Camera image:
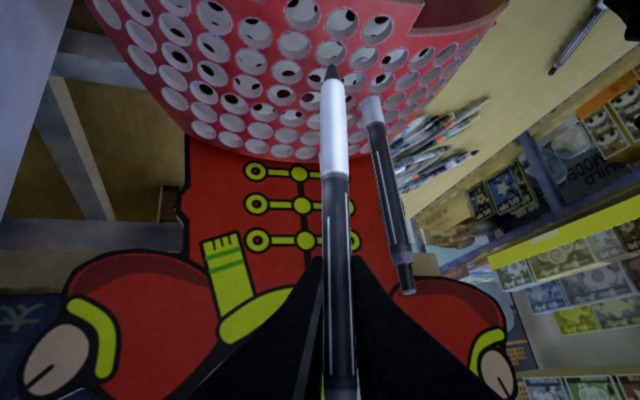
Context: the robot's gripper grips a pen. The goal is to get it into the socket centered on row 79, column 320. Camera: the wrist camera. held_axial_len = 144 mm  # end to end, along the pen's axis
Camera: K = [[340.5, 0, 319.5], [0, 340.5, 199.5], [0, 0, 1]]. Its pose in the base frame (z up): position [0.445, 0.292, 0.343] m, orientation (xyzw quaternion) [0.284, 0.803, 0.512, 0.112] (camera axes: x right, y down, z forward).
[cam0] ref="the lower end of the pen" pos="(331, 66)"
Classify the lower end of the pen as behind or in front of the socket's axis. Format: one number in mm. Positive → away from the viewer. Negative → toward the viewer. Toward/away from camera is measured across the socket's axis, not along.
-9

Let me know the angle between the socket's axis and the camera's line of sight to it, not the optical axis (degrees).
44

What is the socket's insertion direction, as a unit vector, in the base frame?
[0.00, 0.00, -1.00]

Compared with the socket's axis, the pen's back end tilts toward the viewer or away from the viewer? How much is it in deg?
1° away

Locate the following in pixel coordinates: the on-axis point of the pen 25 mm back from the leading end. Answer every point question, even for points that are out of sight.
(333, 110)

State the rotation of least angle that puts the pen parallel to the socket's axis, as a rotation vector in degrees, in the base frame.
[-2, -6, 0]

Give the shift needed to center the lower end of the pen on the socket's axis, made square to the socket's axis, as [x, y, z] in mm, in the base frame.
[9.5, 5.5, 0.0]

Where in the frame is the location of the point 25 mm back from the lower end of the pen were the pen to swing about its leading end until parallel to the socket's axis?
(339, 108)

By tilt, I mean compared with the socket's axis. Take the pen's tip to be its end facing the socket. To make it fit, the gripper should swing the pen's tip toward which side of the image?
Left

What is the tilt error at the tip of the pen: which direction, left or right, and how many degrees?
Right, 6°

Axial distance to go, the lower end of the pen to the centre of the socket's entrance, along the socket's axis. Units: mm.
3 mm

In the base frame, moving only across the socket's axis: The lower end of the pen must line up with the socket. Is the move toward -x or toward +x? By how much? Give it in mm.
9 mm +x

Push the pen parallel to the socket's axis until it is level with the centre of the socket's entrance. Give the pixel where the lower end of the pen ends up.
(331, 61)

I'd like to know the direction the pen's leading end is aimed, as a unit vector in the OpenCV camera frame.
[0.00, -0.90, 0.43]

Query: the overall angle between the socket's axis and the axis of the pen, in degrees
6
